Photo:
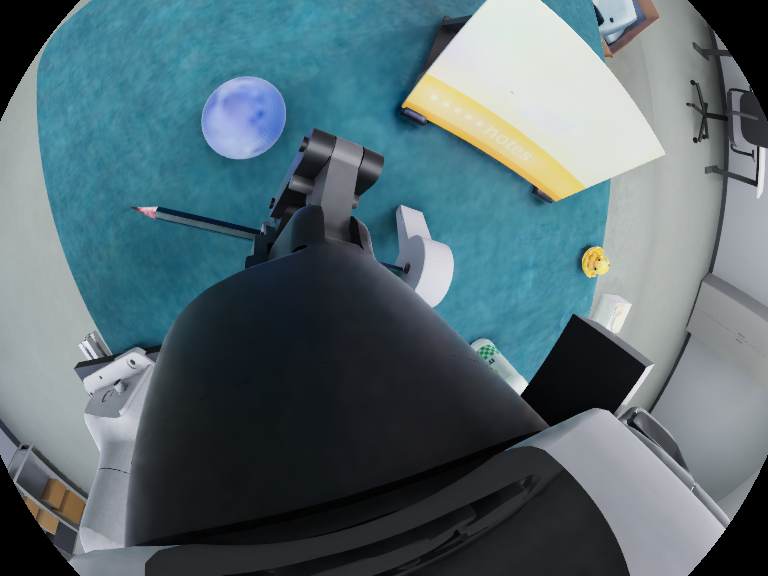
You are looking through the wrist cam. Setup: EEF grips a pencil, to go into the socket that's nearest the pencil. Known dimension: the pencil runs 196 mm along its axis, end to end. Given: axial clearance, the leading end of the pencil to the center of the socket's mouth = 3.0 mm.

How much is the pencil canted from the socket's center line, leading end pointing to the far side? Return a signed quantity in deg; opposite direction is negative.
+9.4
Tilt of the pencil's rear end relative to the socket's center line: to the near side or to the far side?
Near side
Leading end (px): [400, 272]
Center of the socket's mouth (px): [407, 268]
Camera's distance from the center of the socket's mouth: 21.8 cm
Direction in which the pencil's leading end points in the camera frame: [0.84, 0.19, 0.50]
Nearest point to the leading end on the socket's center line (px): [403, 267]
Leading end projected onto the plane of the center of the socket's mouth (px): [404, 273]
